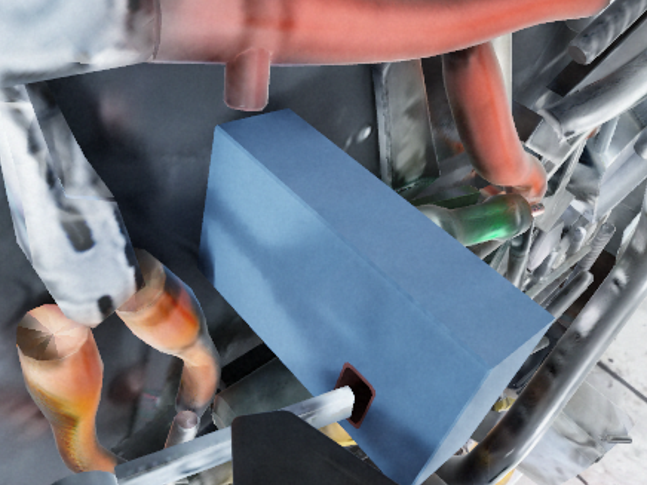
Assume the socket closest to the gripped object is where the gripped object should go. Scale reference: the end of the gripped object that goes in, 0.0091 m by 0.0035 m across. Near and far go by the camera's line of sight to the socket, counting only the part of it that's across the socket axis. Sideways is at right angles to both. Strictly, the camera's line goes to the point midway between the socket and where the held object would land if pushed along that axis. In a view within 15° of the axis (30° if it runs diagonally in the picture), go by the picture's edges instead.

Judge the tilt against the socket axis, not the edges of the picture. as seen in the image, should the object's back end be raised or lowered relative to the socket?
it should be lowered.
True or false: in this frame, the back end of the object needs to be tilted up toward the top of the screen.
False
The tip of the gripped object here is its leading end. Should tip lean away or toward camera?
away
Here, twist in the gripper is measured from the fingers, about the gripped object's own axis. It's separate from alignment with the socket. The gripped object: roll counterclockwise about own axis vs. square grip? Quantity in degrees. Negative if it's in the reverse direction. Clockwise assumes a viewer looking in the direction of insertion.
0.7
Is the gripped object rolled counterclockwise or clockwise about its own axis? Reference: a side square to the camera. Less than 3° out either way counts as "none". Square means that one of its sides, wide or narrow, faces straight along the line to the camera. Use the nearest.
counterclockwise
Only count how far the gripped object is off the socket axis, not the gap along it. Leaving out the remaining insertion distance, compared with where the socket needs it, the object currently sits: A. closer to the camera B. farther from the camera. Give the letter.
A
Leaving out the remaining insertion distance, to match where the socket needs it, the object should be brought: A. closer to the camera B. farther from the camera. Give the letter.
B
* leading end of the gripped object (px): (349, 401)
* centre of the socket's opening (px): (352, 396)
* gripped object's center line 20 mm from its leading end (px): (265, 431)
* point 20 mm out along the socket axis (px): (290, 437)
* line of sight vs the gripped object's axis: 72.6°
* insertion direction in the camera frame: [0.72, -0.32, 0.62]
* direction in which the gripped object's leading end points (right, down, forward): [0.91, -0.24, 0.33]
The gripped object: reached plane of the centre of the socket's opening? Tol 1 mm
no
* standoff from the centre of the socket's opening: 0.0067 m
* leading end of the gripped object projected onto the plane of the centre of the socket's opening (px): (369, 387)
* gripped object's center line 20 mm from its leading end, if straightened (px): (281, 447)
